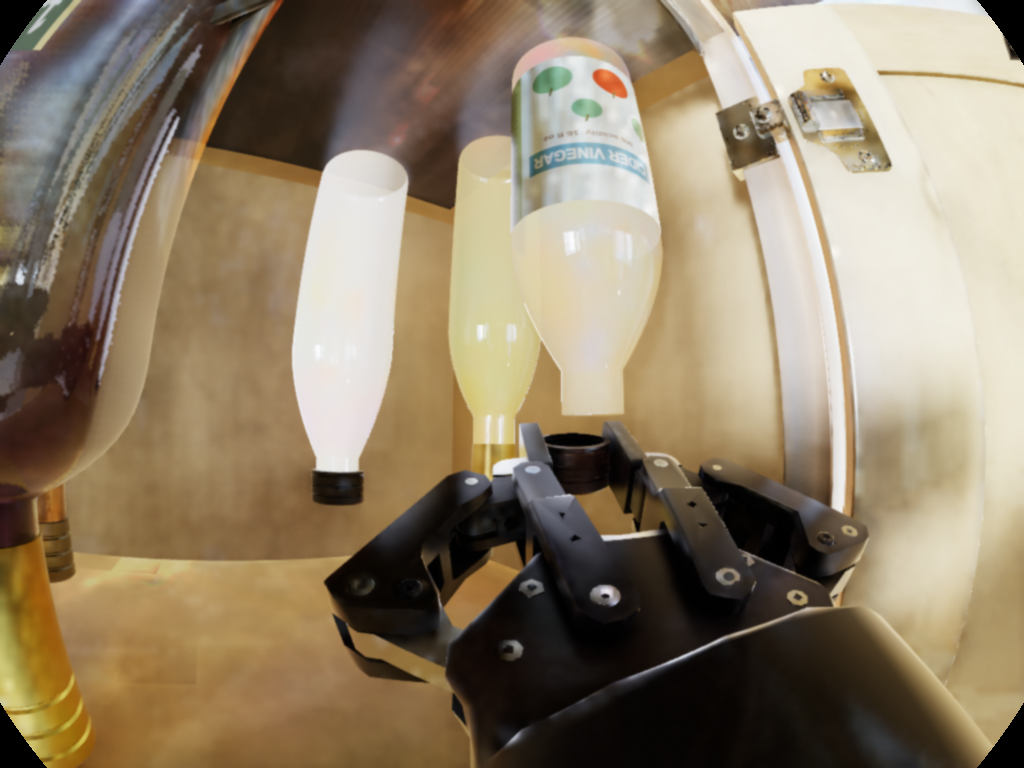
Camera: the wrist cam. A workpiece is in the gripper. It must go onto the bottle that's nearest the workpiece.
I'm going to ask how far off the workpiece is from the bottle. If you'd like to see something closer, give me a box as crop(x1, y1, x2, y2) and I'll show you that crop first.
crop(480, 360, 640, 520)
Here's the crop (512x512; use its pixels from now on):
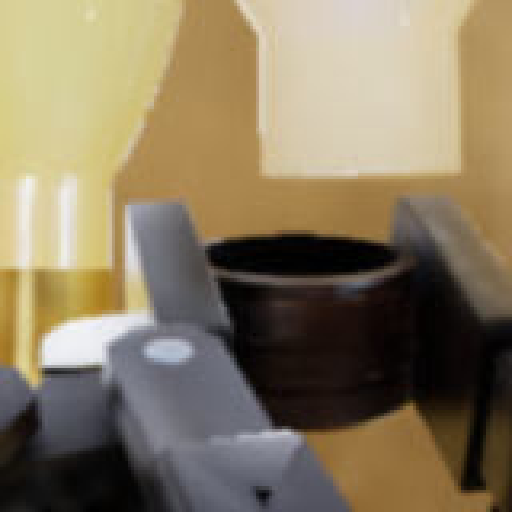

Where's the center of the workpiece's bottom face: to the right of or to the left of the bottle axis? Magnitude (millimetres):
7.9 mm left

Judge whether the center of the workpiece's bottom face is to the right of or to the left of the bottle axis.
left

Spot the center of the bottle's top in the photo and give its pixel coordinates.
x=361, y=174

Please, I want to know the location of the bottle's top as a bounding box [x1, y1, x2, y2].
[263, 167, 460, 180]

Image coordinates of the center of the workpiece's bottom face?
x=298, y=254

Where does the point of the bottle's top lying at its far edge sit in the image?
x=359, y=180

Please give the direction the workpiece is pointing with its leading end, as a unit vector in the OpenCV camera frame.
[-0.01, -1.00, -0.08]

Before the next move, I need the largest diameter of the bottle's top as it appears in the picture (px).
197

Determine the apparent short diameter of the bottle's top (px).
12

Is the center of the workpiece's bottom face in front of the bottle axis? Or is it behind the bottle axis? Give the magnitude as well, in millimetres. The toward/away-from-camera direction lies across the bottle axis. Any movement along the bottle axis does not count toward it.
Unclear from this view: somewhere between 17.0 mm in front and 8.0 mm behind. I'd look again from closer, or from another side.

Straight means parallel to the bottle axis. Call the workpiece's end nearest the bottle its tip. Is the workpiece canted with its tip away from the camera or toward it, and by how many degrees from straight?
Tip toward the camera, 12.1°

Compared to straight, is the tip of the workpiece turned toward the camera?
Yes

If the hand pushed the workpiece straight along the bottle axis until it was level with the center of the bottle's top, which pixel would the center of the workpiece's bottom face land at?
x=298, y=173

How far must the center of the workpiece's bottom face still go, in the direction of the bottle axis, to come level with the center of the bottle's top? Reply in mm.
9.9 mm

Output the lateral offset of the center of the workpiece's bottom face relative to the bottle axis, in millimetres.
8.4
